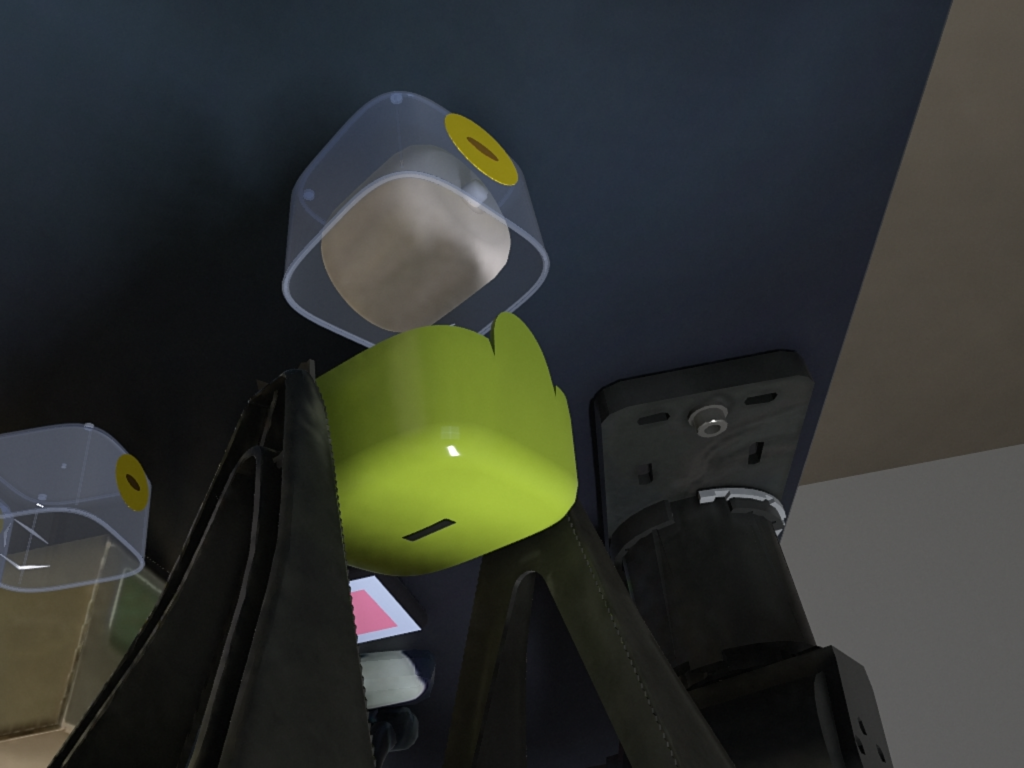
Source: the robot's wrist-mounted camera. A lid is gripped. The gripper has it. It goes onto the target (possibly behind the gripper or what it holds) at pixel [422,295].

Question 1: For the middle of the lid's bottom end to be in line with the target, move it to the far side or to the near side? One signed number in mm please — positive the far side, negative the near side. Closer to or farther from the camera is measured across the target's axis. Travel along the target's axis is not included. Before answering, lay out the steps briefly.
Leading end at (414, 372), target at (422, 295)
Gap along the axis ≈ 25.2 mm
Pushed straight on, it lands at (406, 273)
Its miss has a component of 23.0 px to the near side
Scale that way ≈ 3.48 px/mm
Offset = 23.0 / 3.48 = 6.6 mm
Answer: +6.6

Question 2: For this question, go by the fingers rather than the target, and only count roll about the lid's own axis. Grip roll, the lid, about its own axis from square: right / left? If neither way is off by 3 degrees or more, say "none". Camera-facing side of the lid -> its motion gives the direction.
Right

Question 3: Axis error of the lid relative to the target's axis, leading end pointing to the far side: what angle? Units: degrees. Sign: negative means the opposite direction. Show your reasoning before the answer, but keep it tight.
Leading end at (414, 372)
30 mm back along its center line: (428, 526)
If it were straight, that would be at (428, 519)
The difference has a component of 6.6 px to the far side
At about 2.96 px/mm, that's 6.6 / 2.96 = 2.2 mm
Its back end leans asin(2.2 / 30) = 4° that way, so its leading end points to the near side
Answer: -4
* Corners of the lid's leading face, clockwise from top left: (308, 413), (501, 305), (531, 327), (342, 428)
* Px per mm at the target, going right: 4.9
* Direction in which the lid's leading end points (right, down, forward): [-0.14, -0.83, 0.54]
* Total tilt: 4 degrees
